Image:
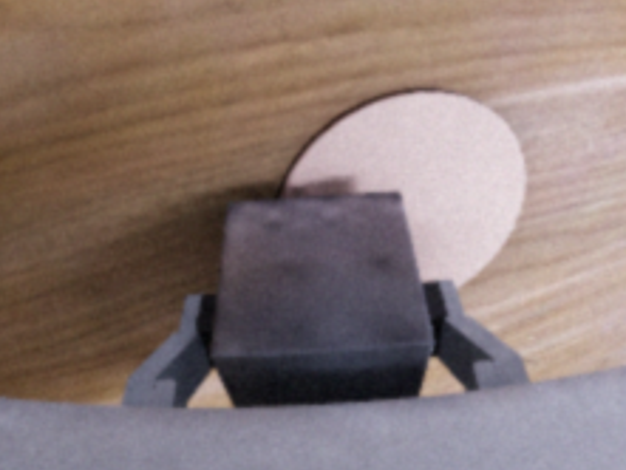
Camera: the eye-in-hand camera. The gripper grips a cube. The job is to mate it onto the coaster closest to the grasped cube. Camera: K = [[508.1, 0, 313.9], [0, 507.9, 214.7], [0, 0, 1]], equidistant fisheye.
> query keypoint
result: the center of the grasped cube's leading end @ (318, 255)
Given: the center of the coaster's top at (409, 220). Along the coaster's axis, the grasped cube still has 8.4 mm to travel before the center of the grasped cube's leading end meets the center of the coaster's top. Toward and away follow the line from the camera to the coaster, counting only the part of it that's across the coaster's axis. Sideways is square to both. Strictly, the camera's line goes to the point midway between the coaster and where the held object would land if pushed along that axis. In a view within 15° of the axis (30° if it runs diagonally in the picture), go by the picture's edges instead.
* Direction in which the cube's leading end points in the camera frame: [-0.04, -0.70, 0.71]

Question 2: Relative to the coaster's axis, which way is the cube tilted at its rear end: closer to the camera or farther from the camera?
Farther
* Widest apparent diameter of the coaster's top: 268 px
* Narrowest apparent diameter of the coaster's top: 205 px
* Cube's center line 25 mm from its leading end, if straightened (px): (335, 307)
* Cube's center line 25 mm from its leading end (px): (321, 316)
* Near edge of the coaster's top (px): (365, 106)

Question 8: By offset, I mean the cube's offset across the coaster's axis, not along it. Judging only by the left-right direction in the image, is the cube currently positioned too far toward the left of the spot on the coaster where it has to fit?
Yes
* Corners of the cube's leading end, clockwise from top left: (226, 200), (401, 188), (391, 297), (252, 306)
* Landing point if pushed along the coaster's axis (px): (313, 239)
